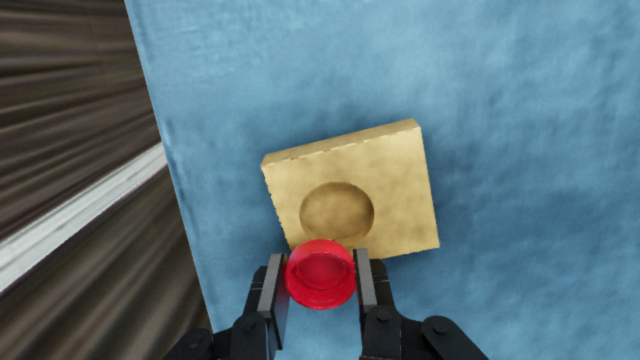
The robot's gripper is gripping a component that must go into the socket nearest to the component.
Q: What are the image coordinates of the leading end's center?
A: [321, 265]
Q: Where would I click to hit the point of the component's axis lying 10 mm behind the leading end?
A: [320, 279]
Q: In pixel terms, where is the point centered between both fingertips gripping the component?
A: [321, 275]
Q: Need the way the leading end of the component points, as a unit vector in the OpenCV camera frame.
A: [0.01, -0.40, 0.91]
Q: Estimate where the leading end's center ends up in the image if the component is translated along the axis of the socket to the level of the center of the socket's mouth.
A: [321, 256]
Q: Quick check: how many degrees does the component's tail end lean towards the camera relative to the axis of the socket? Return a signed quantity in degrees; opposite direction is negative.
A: -1
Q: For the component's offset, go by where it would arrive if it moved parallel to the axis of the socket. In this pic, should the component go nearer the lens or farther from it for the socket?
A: Nearer
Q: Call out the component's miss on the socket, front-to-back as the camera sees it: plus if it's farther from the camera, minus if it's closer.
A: +23.2 mm
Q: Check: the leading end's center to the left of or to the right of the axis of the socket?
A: Left
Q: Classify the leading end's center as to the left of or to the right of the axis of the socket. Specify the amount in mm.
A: Left, 7.2 mm
